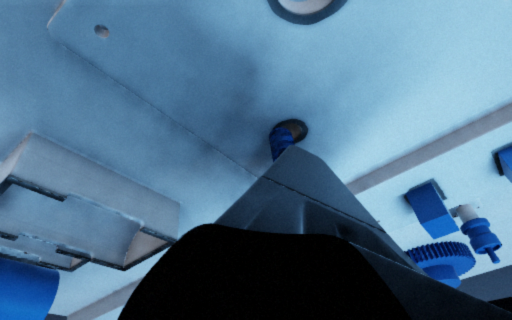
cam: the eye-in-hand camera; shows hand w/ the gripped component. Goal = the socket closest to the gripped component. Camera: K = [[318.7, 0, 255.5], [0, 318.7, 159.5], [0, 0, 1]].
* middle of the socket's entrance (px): (289, 132)
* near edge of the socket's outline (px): (287, 123)
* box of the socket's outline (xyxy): [276, 123, 301, 141]
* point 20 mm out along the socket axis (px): (300, 178)
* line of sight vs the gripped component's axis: 38 degrees
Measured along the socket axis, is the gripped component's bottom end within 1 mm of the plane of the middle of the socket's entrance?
yes
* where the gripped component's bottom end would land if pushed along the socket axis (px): (280, 134)
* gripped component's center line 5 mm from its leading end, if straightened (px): (282, 146)
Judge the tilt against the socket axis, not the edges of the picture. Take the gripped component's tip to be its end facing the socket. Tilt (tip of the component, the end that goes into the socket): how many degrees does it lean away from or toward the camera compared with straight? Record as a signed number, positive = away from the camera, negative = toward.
8°
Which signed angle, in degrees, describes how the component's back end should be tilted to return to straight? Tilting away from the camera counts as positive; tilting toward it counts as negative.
+8°
